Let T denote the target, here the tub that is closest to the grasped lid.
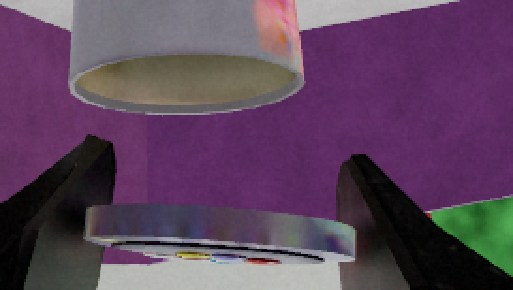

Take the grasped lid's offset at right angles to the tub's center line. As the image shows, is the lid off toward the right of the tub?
Yes

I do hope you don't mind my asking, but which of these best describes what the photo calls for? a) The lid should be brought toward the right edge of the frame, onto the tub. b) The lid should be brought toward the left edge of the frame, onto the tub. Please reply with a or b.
b

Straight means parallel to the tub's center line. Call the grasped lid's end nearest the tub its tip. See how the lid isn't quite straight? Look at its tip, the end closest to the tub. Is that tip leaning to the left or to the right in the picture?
Right

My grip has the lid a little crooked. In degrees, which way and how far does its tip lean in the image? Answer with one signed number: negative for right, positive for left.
-6°
